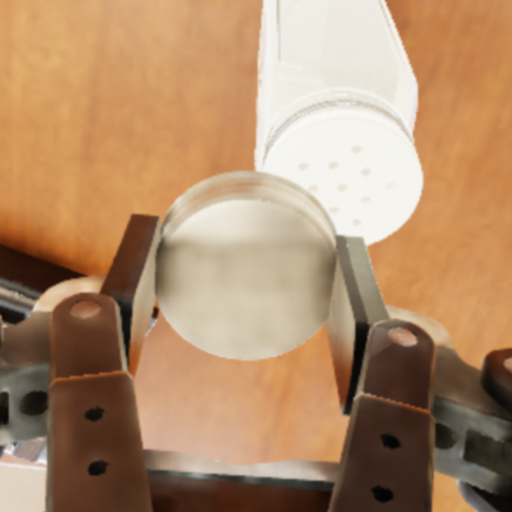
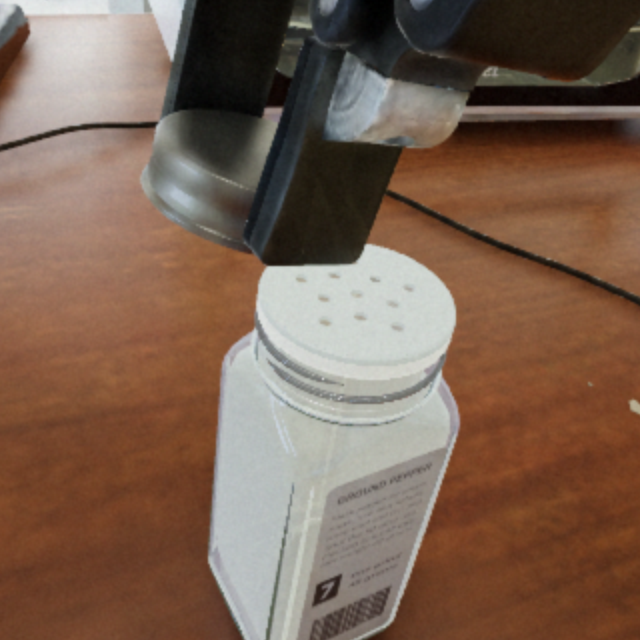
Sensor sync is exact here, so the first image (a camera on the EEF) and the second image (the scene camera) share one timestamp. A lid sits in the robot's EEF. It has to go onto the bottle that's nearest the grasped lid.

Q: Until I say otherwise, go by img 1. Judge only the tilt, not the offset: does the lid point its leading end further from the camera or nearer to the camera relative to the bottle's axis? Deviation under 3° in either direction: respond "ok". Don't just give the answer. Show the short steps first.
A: Leading end at (247,255)
10 mm back along its center line: (246,276)
If it were straight, that would be at (246,284)
The difference has a component of 7.0 px nearer to the camera
At about 3.29 px/mm, that's 7.0 / 3.29 = 2.1 mm
Its rear end leans asin(2.1 / 10) = 12° that way, so its leading end points further from the camera
Answer: Further

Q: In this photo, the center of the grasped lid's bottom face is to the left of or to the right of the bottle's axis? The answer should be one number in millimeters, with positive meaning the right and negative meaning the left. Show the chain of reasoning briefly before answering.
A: Leading end at (247,255), bottle at (342,188)
Gap along the axis ≈ 10.7 mm
Pushed straight on, it lands at (249,227)
Its miss has a component of 95.2 px to the left
Scale that way ≈ 3.97 px/mm
Offset = 95.2 / 3.97 = 24.0 mm
Answer: -24.0

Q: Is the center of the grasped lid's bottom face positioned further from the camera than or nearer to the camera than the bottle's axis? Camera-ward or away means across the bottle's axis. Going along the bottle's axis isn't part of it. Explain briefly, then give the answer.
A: Img 1: leading end at (247,255), bottle at (342,188)
Img 2: leading end at (249,204), bottle at (357,293)
Let g be the gap along the axis, d the offset away from img 1's camera, and s the offset to the right in img 1
s ≈ -24.0 mm
In img 1 it looks 12.7 mm out along the axis: 0.59 g + 0.8 d + 0.09 s = 12.7
In img 2 it looks 13.6 mm out along the axis: 0.81 g - 0.43 d - 0.4 s = 13.6
Solving: g = 10.6 mm, d = 10.7 mm
Answer: Further
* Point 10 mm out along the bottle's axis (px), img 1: (346,213)
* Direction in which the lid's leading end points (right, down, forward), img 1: [0.00, -0.28, 0.96]
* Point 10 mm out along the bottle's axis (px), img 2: (365,252)
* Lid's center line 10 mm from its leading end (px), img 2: (263,159)
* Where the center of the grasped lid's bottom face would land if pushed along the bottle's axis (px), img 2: (246,247)
